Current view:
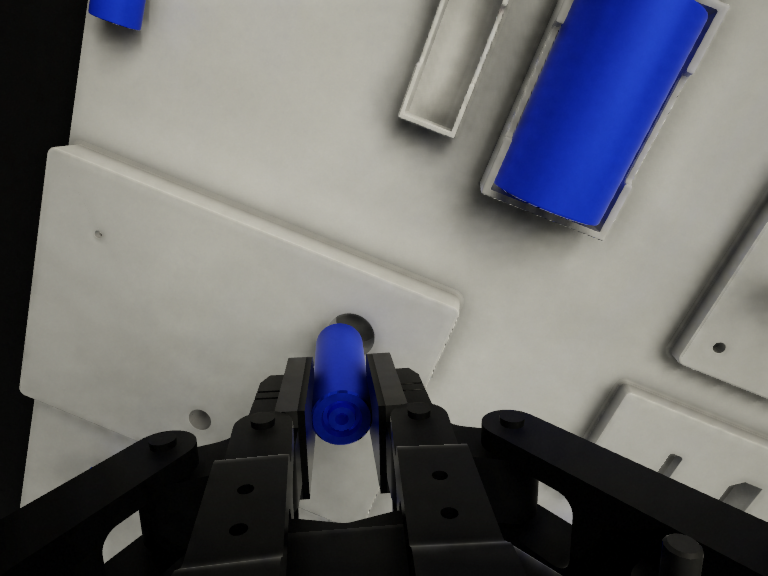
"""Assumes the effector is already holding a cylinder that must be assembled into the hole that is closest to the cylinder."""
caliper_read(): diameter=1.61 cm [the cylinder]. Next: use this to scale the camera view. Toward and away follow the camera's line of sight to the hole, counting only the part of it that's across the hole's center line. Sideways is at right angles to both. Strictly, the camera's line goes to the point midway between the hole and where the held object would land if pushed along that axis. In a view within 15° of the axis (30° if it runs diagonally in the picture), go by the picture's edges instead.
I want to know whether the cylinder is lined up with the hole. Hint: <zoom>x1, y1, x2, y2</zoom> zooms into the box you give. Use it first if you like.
<zoom>240, 260, 400, 420</zoom>
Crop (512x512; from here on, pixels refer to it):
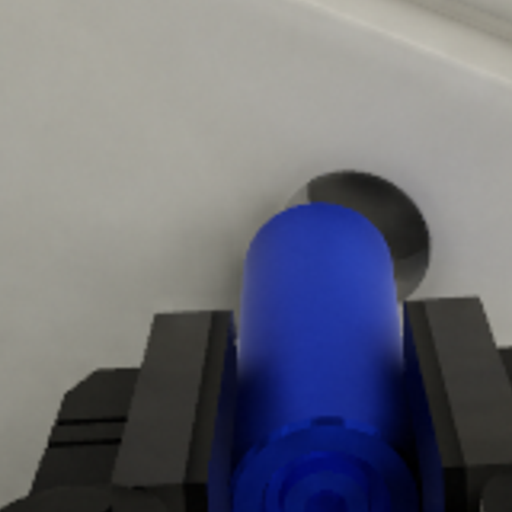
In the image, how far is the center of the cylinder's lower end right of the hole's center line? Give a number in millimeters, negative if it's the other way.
-2
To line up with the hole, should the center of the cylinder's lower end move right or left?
right
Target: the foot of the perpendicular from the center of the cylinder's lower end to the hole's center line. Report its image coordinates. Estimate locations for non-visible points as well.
(347, 255)
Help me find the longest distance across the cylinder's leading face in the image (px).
149 px
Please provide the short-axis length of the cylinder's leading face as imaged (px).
137 px
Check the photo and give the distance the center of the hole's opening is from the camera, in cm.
18.8 cm
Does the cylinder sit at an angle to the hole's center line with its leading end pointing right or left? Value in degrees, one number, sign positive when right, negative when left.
-11
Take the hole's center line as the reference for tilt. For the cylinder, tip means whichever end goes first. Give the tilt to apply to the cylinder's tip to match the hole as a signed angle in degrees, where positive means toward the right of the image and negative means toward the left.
+11°
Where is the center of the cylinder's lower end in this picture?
(318, 270)
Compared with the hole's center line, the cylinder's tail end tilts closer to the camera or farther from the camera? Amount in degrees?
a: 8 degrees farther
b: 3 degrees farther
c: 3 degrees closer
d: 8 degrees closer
d
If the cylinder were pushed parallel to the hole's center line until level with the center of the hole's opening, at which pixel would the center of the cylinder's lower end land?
(324, 259)
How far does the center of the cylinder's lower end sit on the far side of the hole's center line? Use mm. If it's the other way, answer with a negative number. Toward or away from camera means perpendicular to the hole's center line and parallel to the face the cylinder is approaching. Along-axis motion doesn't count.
+3
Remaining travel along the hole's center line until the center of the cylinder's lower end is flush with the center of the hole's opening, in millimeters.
3 mm
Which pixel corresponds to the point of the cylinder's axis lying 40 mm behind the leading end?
(324, 452)
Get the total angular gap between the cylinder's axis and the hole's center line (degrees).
14 degrees
